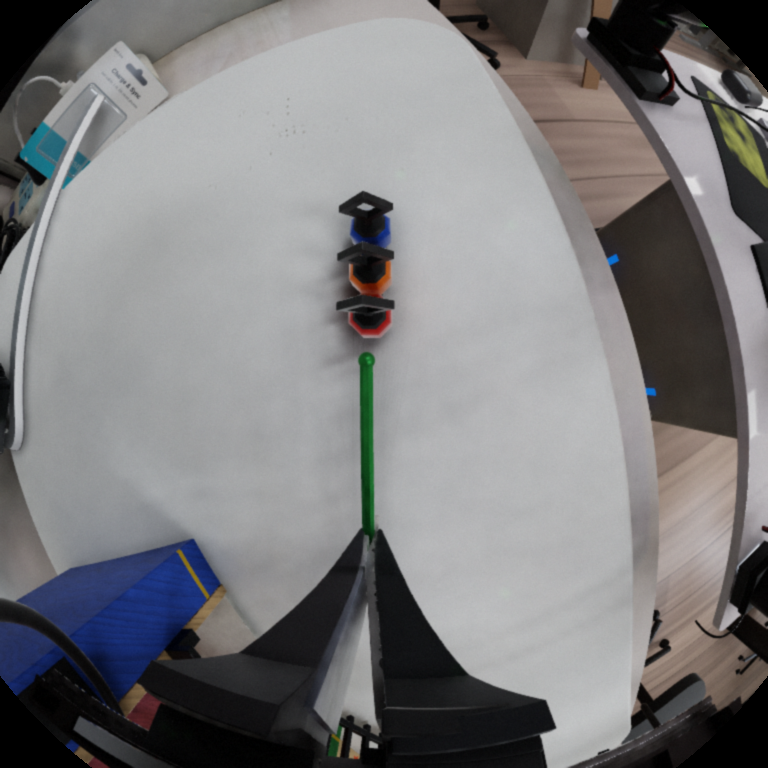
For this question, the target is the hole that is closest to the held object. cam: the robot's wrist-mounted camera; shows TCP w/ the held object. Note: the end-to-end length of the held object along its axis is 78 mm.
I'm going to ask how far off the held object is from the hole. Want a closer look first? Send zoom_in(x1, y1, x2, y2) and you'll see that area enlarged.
zoom_in(240, 170, 510, 440)
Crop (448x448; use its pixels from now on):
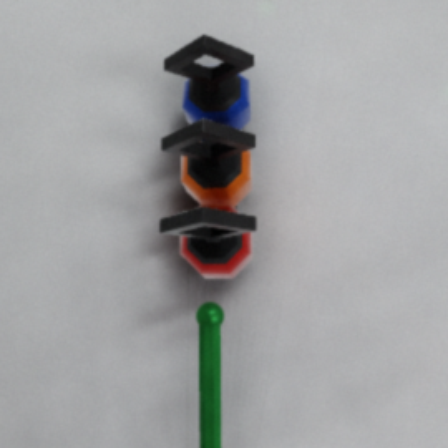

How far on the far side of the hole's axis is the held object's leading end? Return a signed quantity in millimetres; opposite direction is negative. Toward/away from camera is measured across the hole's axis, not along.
-3.1

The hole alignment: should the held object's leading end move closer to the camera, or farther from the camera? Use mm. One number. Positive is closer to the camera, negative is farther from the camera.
-3.1

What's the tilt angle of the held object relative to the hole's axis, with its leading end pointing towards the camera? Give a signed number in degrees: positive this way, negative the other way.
-3.1

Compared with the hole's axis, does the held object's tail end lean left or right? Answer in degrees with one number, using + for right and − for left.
-0.2

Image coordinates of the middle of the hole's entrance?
(208, 148)

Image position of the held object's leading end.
(210, 301)

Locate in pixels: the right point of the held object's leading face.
(222, 301)

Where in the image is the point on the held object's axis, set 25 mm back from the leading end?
(210, 435)

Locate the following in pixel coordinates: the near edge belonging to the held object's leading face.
(210, 300)

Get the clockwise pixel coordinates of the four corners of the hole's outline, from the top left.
(178, 150), (204, 138), (237, 147), (211, 158)

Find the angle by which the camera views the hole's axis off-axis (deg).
70.6°

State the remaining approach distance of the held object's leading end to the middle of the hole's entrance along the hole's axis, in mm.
31.1 mm

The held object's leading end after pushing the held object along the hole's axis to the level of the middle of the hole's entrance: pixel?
(210, 143)

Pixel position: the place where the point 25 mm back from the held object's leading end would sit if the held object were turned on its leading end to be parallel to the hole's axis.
(211, 434)
